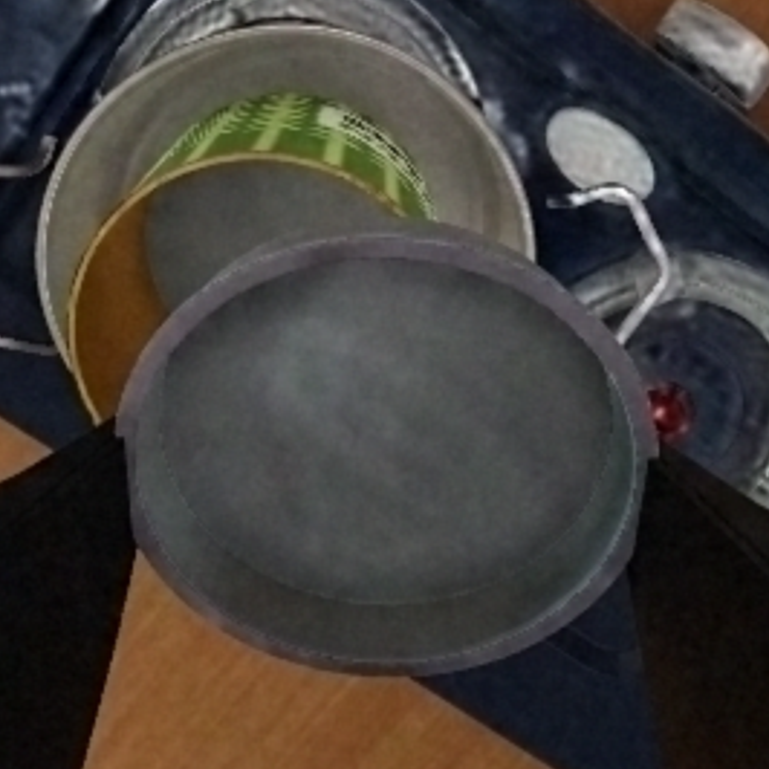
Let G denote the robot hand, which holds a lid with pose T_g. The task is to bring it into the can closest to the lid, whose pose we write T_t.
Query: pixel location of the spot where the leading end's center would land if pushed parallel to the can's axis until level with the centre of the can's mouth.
[384, 323]

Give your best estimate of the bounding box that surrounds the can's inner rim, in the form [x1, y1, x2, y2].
[74, 159, 450, 509]

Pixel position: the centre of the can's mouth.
[263, 341]

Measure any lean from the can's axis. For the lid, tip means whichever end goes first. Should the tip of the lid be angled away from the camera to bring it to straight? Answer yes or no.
yes

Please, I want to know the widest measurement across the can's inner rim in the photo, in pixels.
377 px

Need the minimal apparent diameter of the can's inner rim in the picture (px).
346 px

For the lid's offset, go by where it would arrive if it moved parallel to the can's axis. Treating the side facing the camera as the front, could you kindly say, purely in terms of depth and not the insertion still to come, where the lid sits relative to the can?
In front of it

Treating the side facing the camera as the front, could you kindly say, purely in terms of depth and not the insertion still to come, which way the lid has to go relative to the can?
Toward the back

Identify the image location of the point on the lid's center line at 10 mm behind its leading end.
[383, 475]

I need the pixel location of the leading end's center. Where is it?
[384, 421]
